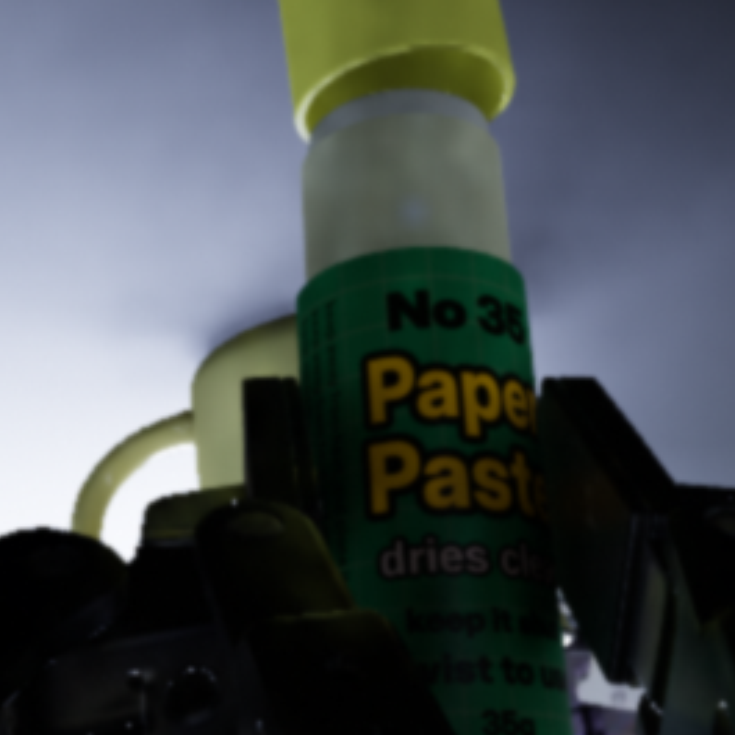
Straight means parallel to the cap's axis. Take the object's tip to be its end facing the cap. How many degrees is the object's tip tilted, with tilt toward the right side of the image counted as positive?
5°
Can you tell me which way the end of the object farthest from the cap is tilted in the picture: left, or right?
Left
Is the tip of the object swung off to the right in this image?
Yes.
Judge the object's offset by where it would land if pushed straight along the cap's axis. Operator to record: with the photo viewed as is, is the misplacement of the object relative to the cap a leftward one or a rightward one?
Leftward
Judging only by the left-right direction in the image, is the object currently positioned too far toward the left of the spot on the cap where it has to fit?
Yes
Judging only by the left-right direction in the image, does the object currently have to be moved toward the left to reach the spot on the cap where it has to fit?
No
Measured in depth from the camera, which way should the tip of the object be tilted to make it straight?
Toward the camera
